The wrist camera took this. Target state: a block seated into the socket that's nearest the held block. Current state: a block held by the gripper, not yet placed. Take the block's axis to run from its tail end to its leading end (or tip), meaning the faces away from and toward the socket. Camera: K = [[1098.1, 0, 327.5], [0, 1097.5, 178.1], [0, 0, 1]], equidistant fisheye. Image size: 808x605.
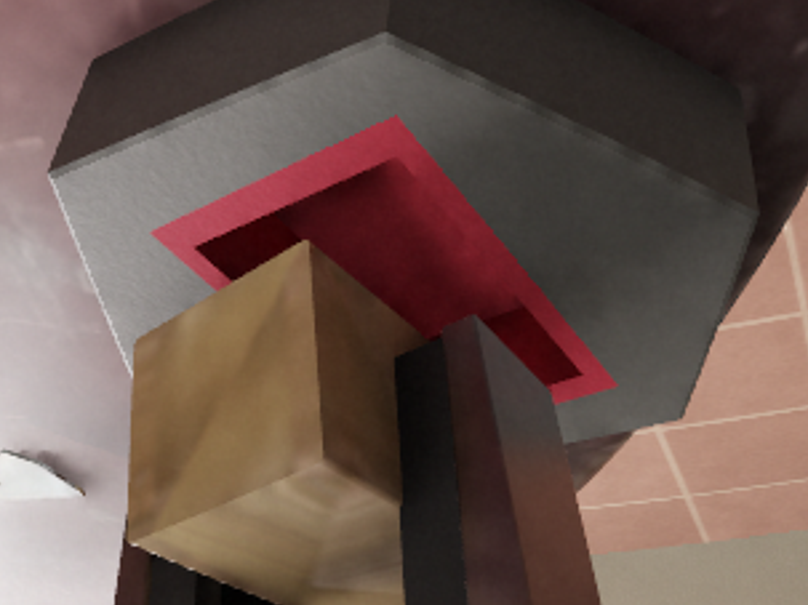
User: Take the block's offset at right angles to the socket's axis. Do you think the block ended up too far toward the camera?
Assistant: Yes
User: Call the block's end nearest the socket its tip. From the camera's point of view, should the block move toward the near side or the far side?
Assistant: Toward the far side.
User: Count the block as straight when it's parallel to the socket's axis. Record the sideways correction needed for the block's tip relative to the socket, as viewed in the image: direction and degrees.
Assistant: Right, 11°
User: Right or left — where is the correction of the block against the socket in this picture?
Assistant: Right
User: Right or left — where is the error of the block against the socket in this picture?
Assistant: Left
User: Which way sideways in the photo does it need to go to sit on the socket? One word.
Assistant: right
